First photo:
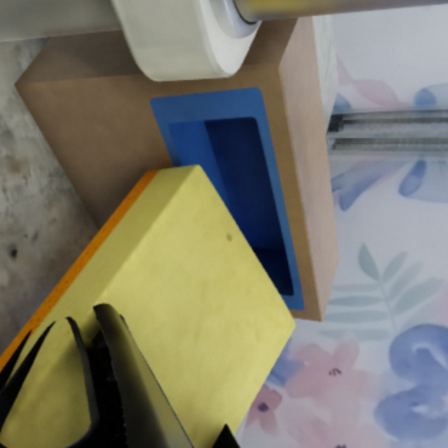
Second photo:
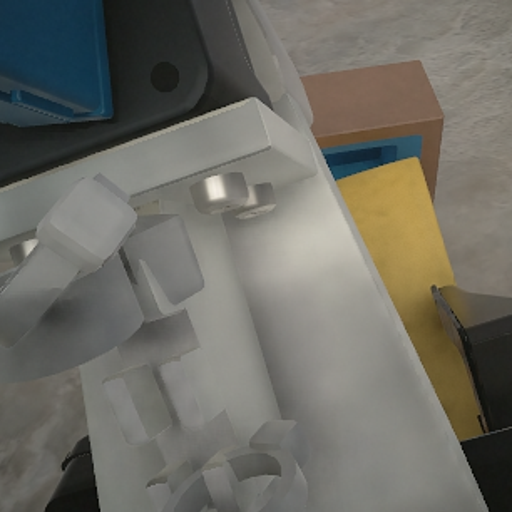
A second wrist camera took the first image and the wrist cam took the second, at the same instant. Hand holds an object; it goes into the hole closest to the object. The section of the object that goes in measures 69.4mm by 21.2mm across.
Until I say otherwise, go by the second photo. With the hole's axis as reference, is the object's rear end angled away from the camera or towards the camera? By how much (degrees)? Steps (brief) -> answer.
If it were straight, the object would be seen about 47° from end-on
It's seen about 60° from end-on
Its rear end leans 60 - 47 = 13° away from the camera, so its leading end points towards the camera
So: Away, 13°
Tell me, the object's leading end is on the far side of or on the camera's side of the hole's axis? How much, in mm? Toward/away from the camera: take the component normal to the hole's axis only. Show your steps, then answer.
The second photo: leading end at (316, 203), hole at (286, 189)
The first photo: leading end at (228, 249), hole at (238, 219)
Let g be the gap along the axis, d the offset away from the second photo's camera, and s the offset to the right in the second photo
s ≈ 8.5 mm
In the second photo it looks 6.0 mm out along the axis: 0.71 g + 0.7 d - 0.02 s = 6.0
In the first photo it looks 0.5 mm across the axis (right is positive): -0.88 d + 0.48 s = 0.5
Solving: g = 4.7 mm, d = 4.1 mm
So: Far side, 4.1 mm
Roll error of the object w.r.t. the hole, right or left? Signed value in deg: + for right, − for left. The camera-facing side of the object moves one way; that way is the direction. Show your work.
Across its leading end, its midline runs from (217, 235) to (419, 169)
Matched to the hole, that would run from (209, 223) to (419, 183)
So it's rolled about 14° left
So: -14
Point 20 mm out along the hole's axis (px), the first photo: (218, 273)
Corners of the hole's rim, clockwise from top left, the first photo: (165, 120), (256, 117), (295, 296), (227, 288)
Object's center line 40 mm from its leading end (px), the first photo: (157, 357)
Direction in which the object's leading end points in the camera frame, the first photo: [0.54, -0.76, 0.36]
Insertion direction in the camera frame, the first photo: [0.36, -0.79, 0.50]
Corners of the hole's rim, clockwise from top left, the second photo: (161, 180), (397, 143), (395, 197), (182, 232)
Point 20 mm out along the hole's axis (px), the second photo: (295, 236)
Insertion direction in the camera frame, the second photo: [-0.21, -0.81, 0.55]
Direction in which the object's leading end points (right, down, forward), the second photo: [-0.24, -0.91, 0.34]
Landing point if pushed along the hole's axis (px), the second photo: (314, 192)
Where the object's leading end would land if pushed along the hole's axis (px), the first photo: (233, 238)
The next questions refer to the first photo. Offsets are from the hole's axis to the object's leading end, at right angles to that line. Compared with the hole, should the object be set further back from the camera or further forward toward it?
Further forward
